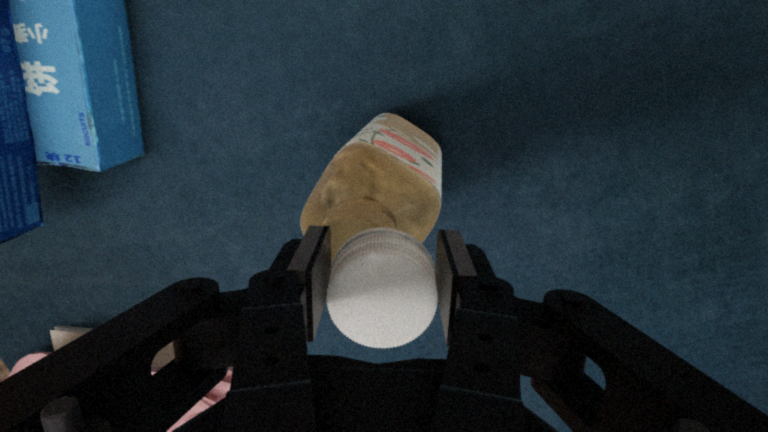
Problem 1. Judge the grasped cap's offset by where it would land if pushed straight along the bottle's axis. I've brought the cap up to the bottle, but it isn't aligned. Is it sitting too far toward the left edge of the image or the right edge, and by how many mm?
The right edge, 14.2 mm

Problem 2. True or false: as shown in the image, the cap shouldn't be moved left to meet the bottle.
False

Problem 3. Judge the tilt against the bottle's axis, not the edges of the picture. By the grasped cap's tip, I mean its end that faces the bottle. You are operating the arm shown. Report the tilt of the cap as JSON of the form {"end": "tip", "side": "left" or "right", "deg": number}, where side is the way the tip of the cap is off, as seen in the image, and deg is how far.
{"end": "tip", "side": "left", "deg": 6}
